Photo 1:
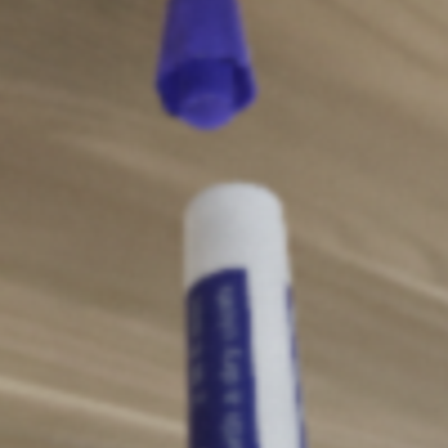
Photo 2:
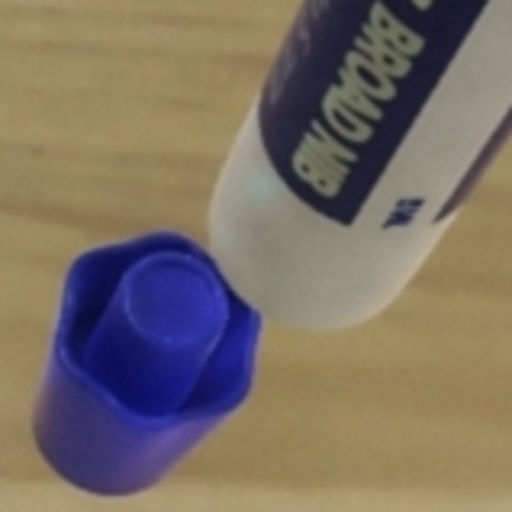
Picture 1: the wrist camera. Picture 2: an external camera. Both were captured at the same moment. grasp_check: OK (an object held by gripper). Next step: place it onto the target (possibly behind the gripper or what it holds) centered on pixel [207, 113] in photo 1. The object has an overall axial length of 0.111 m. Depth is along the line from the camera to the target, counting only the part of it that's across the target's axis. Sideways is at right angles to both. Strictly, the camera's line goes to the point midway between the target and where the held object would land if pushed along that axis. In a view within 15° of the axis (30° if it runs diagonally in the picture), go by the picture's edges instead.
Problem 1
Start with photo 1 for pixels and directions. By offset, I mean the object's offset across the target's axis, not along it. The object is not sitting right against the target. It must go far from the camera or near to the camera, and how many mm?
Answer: Near to the camera, by 6.2 mm.
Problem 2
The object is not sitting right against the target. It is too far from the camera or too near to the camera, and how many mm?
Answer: Too far from the camera, by 6.2 mm.
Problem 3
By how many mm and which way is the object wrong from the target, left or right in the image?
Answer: 3.5 mm right
